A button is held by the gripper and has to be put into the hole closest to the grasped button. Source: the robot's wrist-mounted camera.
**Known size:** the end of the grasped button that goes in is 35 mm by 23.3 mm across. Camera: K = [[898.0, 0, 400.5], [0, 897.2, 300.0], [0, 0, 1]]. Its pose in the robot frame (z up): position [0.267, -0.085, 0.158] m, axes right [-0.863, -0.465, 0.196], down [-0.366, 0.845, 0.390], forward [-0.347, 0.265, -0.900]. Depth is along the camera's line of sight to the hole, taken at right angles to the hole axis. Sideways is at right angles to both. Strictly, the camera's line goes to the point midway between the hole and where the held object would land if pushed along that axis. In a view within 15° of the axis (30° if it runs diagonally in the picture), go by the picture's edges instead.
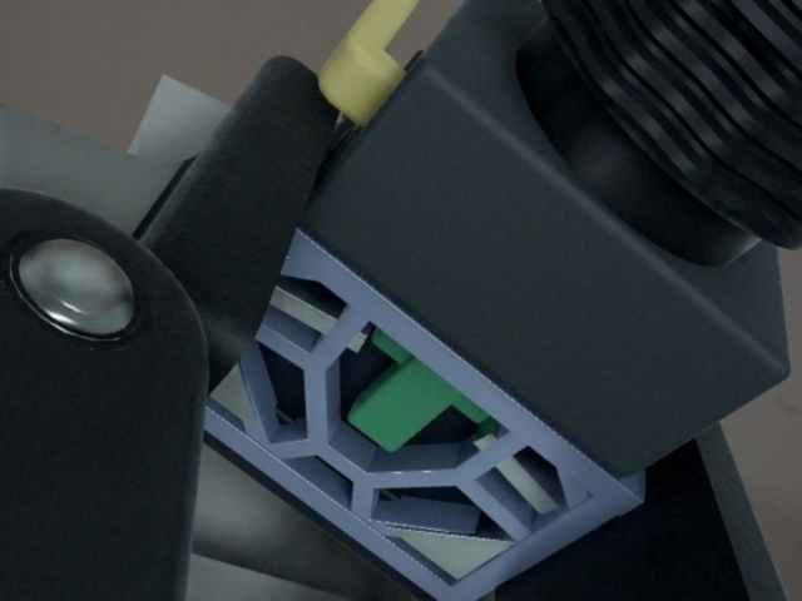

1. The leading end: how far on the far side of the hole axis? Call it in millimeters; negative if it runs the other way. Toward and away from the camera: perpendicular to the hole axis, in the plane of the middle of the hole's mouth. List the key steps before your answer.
Leading end at (328,428), hole at (289,463)
Gap along the axis ≈ 9.9 mm
Pushed straight in, it lands at (286,466)
Its miss has a component of 3.5 px toward the camera
Scale that way ≈ 8.11 px/mm
Offset = 3.5 / 8.11 = 0.4 mm
Answer: -0.4

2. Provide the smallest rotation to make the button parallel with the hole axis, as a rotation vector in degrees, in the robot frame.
[-7, 2, 4]

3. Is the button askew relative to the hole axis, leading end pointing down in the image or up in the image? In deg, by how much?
0°

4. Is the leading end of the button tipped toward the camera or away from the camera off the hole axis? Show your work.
Leading end at (328,428)
50 mm back along its center line: (729,54)
If it were straight, that would be at (703,84)
The difference has a component of 48.2 px away from the camera
At about 6.47 px/mm, that's 48.2 / 6.47 = 7.4 mm
Its rear end leans asin(7.4 / 50) = 9° that way, so its leading end points toward the camera
Answer: toward

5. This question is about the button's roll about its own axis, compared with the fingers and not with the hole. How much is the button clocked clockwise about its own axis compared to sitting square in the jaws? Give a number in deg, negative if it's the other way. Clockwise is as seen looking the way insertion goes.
7

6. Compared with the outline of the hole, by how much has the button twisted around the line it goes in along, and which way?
Clockwise, 18°.

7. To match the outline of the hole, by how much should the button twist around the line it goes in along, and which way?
Anticlockwise, 18°.

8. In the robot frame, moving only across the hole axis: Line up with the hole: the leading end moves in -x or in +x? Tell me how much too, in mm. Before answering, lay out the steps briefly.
Move down in the image ≈ 0.0 mm, along [-0.83, 0.30, 0.46]
Move away from the camera ≈ 0.4 mm, along [-0.55, -0.45, -0.70]
x: 0.0 × -0.83 + 0.4 × -0.55 = -0.2 mm
Answer: -x, 0.2 mm
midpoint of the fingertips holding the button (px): (425,290)
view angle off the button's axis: 45°
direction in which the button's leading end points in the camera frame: [-0.57, 0.57, 0.59]
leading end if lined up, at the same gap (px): (330,425)
